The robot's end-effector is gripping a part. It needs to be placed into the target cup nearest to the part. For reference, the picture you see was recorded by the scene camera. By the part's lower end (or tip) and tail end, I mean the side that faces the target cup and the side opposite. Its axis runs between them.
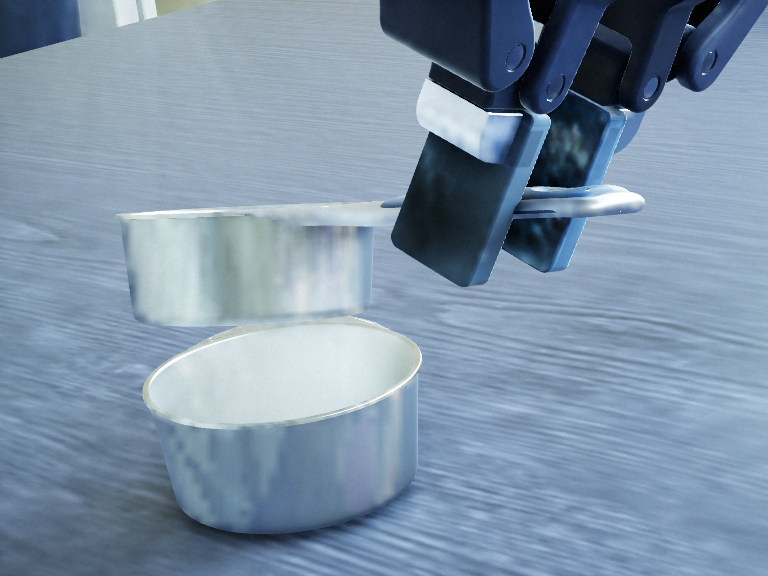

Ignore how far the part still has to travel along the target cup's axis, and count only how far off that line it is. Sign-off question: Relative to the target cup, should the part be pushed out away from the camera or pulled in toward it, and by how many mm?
Out away from the camera, 2.1 mm
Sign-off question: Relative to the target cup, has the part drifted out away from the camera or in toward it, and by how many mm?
In toward the camera, 2.1 mm
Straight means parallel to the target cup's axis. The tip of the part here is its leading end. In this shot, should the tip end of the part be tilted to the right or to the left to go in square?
It should be tilted to the right.
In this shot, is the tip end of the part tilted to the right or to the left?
It's tilted to the left.
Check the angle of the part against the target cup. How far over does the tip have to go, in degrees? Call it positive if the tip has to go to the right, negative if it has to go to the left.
+5°
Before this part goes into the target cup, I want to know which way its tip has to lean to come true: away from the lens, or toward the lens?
Away from the lens
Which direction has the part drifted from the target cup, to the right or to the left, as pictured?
It has drifted to the left.
